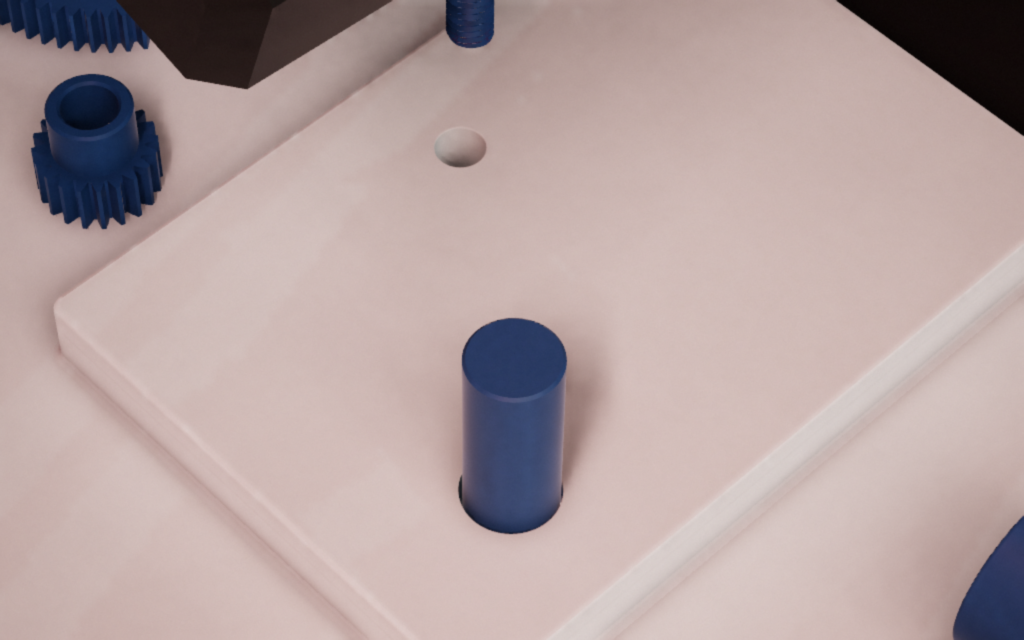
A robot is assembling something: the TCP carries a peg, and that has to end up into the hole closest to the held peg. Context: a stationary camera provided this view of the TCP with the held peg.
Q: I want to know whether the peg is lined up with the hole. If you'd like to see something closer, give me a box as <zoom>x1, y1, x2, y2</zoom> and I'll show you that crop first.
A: <zoom>290, 0, 600, 310</zoom>
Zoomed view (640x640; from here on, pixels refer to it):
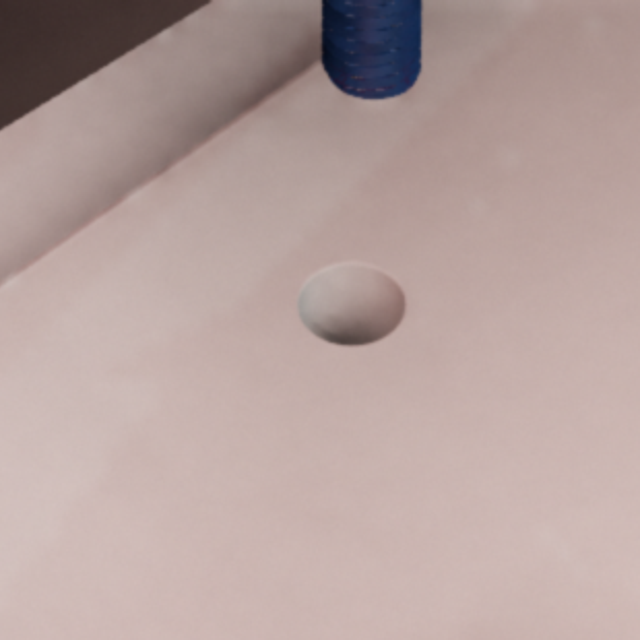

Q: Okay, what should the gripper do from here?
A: Tilt the peg's top 5.8° nearer to the camera, pivoting on its lower end. Shift the peg 1.7 mm to the left and 1.1 mm further from the camera. Then slide it straight in.

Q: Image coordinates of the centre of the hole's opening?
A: [351, 303]

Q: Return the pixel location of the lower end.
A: [371, 67]

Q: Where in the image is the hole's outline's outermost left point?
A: [298, 303]

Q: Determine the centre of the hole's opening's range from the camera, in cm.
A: 52.7 cm

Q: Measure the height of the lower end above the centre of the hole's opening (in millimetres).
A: 31.0 mm

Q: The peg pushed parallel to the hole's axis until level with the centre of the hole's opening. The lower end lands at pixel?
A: [371, 313]
